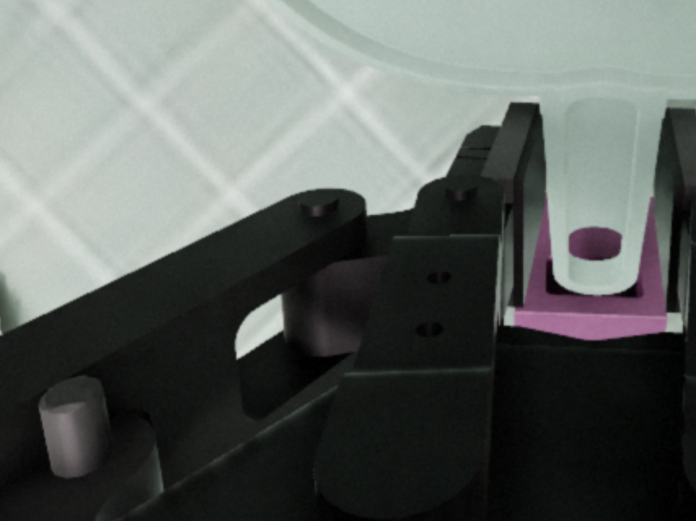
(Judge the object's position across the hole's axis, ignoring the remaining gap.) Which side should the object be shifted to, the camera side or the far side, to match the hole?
The far side, 3.8 mm.
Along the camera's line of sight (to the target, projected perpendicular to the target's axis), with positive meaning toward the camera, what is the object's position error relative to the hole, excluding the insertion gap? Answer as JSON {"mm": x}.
{"mm": 3.8}
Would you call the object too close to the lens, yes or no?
Yes
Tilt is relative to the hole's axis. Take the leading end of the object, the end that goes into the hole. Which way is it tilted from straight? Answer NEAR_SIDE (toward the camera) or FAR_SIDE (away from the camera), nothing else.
FAR_SIDE
